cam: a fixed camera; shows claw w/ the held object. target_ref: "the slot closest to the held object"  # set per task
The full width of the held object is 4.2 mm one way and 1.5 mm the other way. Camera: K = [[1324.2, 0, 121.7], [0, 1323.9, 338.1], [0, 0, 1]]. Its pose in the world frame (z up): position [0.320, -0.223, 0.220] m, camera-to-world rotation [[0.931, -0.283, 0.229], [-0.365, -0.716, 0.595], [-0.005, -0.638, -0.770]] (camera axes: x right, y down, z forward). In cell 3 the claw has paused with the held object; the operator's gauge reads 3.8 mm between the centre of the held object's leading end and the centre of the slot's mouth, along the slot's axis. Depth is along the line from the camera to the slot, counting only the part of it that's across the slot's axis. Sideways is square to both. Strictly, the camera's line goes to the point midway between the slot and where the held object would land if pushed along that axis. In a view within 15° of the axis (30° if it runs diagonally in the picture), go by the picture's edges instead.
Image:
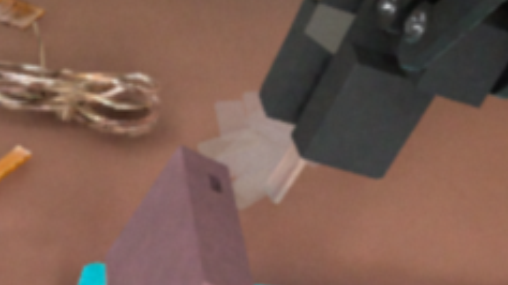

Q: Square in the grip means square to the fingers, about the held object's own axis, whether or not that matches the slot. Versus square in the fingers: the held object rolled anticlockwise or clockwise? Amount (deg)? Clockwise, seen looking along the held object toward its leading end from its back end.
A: Unclear from this view: probably between 4° anticlockwise and 45° anticlockwise. A closer look or another angle would help.

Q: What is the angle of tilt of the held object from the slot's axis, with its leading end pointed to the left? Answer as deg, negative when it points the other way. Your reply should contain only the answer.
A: -2

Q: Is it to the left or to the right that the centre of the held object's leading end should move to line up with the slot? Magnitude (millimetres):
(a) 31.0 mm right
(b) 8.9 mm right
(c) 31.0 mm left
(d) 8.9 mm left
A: d

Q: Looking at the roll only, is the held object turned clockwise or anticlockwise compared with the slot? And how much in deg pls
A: Hard to tell from this view: somewhere between 3° anticlockwise and 43° anticlockwise. I'd look again from closer, or from another side.

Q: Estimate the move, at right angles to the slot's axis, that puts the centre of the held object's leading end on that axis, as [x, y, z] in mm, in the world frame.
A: [-5.6, 6.0, 3.5]

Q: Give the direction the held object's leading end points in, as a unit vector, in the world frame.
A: [-0.50, -0.02, -0.87]
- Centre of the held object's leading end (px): (270, 196)
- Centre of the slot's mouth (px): (215, 183)
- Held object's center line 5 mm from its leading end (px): (285, 173)
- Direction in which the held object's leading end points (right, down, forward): [-0.45, 0.71, 0.54]
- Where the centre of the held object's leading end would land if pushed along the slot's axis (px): (258, 212)
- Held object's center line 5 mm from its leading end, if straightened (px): (287, 173)
